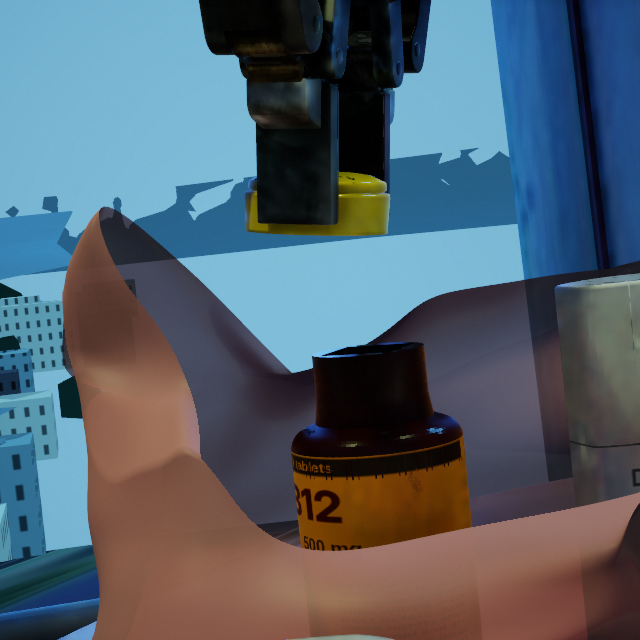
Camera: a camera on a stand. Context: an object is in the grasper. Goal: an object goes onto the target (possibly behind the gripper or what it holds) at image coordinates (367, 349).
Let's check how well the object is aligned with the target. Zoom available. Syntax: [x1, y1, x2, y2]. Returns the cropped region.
[160, 160, 510, 510]
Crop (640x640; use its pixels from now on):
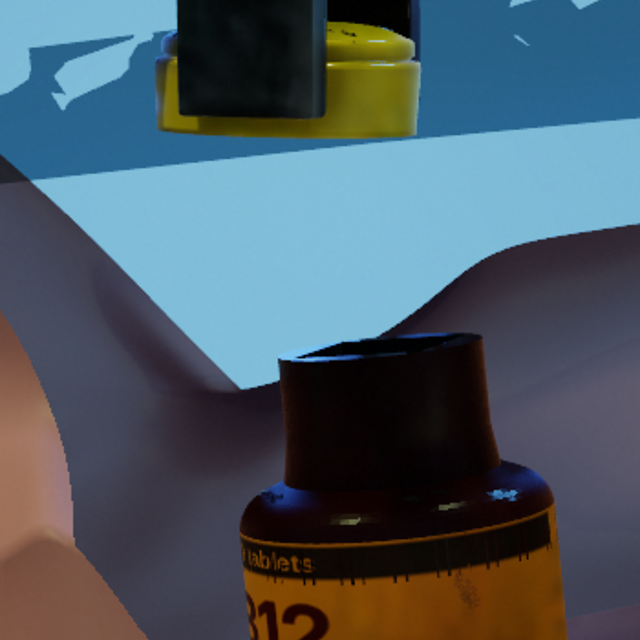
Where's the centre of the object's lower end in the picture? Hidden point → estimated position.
(286, 131)
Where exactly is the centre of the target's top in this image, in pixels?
(380, 346)
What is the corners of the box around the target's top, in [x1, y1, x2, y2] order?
[277, 332, 482, 360]
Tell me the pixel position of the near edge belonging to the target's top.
(382, 356)
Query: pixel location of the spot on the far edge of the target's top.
(377, 337)
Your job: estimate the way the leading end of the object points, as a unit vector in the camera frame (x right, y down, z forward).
[-0.02, 0.99, 0.11]
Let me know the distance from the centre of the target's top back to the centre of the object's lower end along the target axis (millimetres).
34 mm
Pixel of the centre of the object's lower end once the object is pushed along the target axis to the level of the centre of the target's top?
(308, 350)
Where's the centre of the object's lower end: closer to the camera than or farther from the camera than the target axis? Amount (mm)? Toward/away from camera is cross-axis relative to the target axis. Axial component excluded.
Hard to tell from this view: somewhere between 0 mm and 13 mm farther. A closer look or another angle would help.
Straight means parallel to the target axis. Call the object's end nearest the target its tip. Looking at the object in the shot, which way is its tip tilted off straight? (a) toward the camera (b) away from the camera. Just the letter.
b
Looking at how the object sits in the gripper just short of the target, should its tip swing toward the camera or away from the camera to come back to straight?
Its tip should swing 2° toward the camera.
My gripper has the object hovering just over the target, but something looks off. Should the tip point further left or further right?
Further right.
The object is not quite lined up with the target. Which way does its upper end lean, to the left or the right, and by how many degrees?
To the right, 7°
